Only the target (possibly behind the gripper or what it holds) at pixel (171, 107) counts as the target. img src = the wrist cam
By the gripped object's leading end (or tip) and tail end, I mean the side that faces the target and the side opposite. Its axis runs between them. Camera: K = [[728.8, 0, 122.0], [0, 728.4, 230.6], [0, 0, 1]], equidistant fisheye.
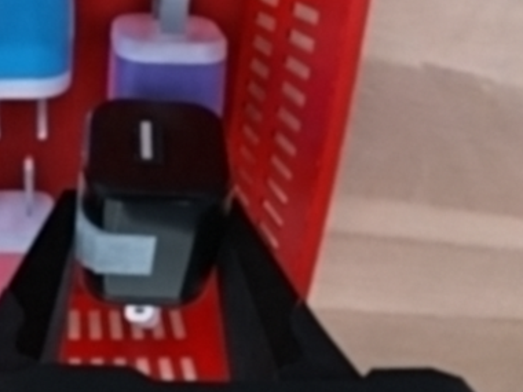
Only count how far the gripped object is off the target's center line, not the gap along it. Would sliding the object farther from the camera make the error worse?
Yes

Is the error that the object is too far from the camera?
Yes

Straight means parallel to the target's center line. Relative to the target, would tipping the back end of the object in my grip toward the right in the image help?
Yes

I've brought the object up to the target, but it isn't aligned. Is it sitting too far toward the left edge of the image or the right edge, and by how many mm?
The left edge, 8.6 mm

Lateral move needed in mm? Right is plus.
8.6 mm

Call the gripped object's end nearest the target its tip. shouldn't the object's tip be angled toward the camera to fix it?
no

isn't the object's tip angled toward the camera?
yes
